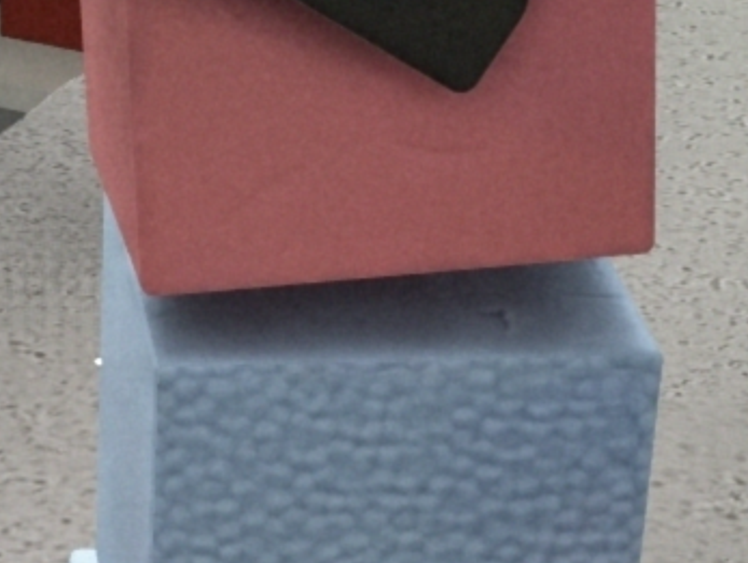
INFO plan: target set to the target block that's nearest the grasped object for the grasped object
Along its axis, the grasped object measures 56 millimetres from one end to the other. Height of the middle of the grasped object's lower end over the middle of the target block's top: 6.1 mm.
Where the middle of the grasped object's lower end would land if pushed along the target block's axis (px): (352, 251)

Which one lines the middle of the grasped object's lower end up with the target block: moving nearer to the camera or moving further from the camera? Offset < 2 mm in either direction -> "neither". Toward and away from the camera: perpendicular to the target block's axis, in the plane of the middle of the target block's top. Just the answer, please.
neither

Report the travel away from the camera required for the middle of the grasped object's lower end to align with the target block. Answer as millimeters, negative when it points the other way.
1
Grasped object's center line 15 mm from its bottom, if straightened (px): (363, 78)
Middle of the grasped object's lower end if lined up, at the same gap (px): (372, 198)
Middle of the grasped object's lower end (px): (355, 202)

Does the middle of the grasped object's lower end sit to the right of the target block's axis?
No

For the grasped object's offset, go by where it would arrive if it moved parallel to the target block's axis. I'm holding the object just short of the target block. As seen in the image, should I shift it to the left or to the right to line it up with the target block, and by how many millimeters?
To the right, 2 mm

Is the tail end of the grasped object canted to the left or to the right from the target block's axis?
Left

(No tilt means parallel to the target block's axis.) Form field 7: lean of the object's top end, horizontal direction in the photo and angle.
Left, 4.8°

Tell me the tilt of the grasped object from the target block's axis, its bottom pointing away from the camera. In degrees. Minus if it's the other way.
-5.9
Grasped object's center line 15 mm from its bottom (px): (352, 73)
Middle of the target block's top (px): (369, 247)
